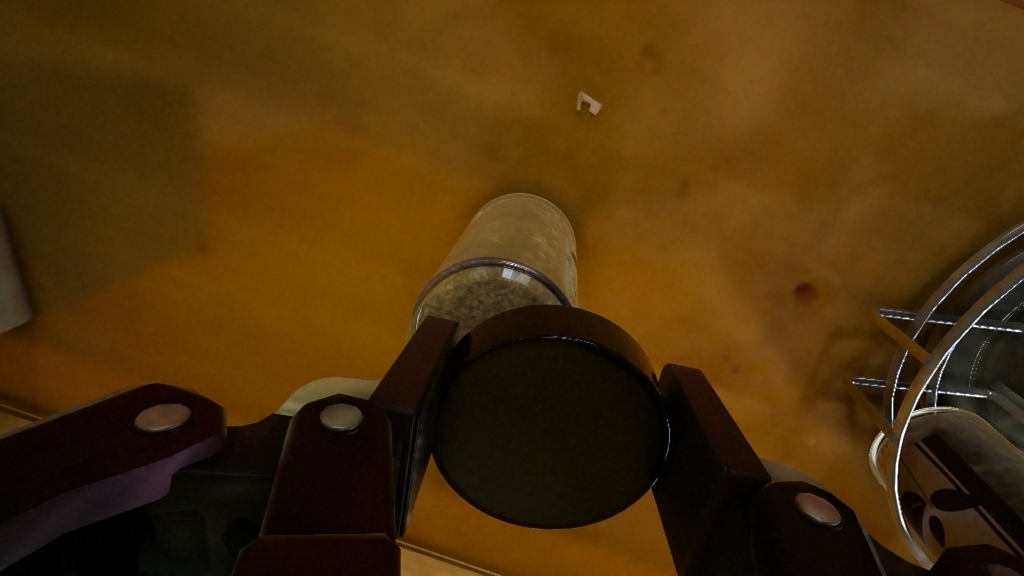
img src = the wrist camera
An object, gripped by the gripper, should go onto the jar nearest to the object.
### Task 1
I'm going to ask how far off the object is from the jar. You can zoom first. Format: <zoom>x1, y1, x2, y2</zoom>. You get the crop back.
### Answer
<zoom>290, 86, 780, 576</zoom>
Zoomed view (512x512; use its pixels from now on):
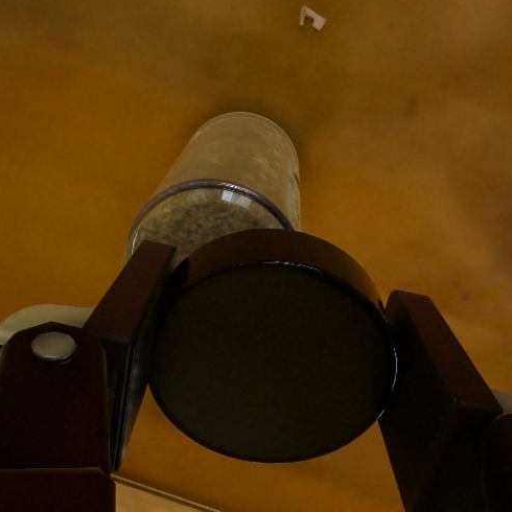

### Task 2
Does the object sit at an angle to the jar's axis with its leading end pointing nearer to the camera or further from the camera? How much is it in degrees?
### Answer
0°

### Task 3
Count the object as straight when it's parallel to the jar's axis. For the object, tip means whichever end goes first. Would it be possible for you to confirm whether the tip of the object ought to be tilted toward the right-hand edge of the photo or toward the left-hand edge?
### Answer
It ought to be tilted toward the right-hand edge.

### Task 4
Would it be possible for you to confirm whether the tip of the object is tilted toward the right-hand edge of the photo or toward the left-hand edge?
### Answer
It is tilted toward the left-hand edge.

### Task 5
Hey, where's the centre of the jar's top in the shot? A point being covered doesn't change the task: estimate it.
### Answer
(205, 288)

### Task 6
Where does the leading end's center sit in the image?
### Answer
(268, 330)

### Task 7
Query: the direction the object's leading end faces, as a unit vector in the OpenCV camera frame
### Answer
[0.06, -0.40, 0.91]

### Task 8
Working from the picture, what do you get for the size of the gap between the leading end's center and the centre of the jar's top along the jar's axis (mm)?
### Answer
14 mm

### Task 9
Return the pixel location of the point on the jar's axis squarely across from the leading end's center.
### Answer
(194, 325)

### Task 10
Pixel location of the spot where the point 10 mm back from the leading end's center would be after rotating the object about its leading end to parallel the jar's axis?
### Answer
(266, 363)

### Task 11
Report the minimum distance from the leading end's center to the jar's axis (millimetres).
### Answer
15 mm
